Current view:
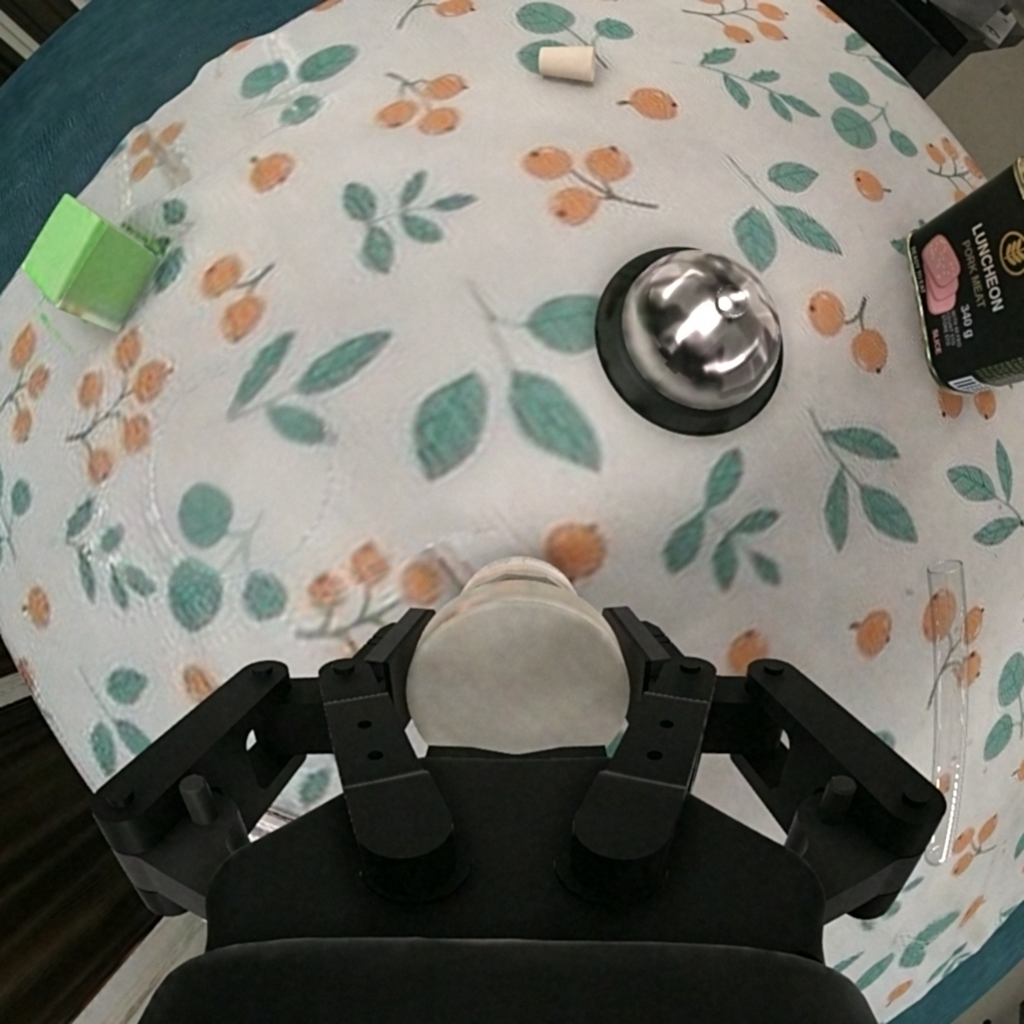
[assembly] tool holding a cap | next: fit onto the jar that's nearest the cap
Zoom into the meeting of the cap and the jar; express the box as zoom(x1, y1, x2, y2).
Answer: zoom(370, 490, 700, 820)
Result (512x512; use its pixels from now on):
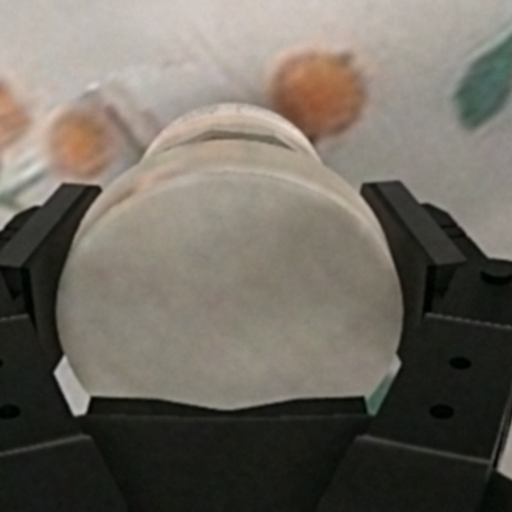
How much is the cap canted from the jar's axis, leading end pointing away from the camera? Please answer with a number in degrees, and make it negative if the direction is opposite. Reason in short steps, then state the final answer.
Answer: If it were straight, the cap would be seen about 19° from end-on
It's seen about 30° from end-on
Its rear end leans 30 - 19 = 11° away from the camera, so its leading end points towards the camera
So: -11
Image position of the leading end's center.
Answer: (230, 291)
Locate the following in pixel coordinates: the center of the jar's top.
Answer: (230, 247)
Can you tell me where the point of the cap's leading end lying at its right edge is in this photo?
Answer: (391, 290)
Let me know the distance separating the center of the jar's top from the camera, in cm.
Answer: 16.5 cm
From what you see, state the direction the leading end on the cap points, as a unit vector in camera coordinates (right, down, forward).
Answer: [0.02, -0.21, 0.98]
